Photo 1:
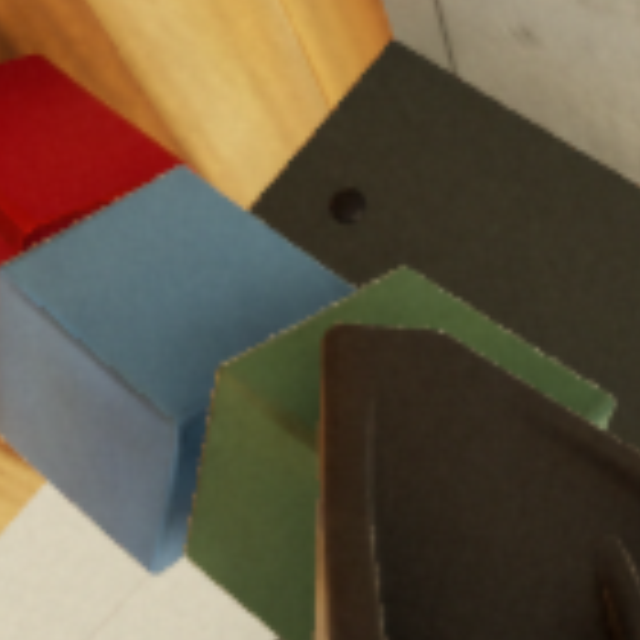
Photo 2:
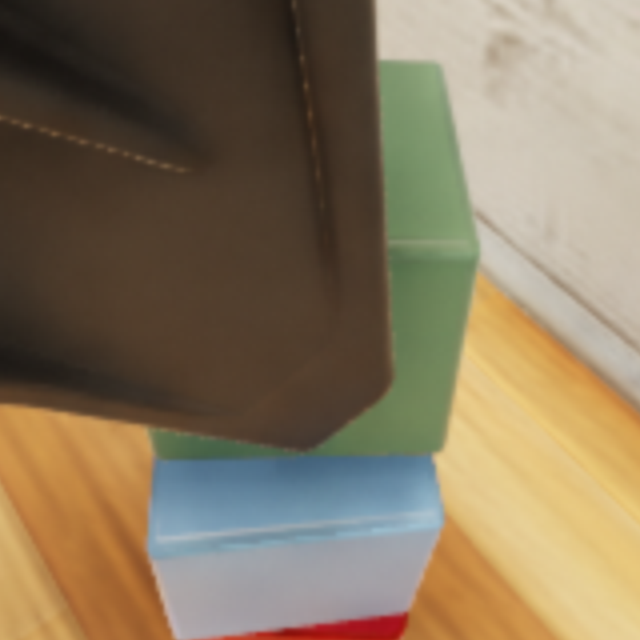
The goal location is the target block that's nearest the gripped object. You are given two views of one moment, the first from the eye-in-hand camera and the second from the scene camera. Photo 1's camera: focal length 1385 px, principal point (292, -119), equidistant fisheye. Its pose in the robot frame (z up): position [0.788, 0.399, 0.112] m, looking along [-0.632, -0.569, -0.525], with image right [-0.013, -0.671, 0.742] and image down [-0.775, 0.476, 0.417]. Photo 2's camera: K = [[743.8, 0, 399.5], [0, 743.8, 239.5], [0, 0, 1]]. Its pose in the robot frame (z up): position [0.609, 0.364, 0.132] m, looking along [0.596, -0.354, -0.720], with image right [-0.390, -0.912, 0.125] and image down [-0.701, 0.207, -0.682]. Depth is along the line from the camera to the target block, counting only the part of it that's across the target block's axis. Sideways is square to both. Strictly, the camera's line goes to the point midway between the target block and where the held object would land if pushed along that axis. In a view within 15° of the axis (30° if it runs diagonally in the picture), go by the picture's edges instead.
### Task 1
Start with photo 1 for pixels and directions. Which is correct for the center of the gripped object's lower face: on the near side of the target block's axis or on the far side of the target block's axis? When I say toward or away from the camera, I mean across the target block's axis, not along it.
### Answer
near side

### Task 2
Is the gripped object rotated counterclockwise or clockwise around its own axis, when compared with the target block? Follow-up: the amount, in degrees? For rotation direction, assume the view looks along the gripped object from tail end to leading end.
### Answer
5° clockwise

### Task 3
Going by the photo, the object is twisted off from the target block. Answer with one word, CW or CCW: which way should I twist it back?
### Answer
CCW

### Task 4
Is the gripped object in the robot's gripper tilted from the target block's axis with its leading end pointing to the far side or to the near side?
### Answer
far side

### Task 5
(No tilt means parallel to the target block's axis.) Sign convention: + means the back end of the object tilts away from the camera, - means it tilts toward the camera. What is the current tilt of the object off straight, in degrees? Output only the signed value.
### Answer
-6
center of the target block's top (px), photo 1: (260, 442)
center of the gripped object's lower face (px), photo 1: (291, 410)
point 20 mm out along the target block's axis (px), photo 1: (400, 549)
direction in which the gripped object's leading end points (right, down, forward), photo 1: [-0.72, -0.36, 0.60]
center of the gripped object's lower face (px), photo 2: (306, 348)
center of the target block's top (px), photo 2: (293, 405)
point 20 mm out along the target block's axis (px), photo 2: (298, 289)
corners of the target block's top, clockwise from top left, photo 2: (162, 304), (405, 295), (449, 523), (141, 554)
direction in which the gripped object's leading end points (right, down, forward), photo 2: [-0.06, 0.74, 0.67]
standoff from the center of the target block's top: 1.9 mm
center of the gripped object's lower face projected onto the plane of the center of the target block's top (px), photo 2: (305, 357)
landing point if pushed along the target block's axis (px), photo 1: (278, 400)
